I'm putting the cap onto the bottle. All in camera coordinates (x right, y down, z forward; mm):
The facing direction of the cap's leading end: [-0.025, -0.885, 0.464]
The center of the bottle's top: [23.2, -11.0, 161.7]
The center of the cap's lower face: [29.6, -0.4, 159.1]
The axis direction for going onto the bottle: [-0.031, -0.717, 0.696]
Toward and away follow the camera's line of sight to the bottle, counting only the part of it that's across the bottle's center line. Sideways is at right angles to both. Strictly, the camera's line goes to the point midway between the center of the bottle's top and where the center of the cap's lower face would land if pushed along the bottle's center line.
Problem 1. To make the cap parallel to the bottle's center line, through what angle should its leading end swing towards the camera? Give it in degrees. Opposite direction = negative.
-16
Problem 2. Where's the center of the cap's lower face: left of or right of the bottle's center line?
Right
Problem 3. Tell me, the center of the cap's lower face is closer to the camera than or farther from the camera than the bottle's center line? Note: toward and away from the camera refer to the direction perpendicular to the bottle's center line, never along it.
Farther
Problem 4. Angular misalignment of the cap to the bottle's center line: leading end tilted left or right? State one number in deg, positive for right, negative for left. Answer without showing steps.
+4
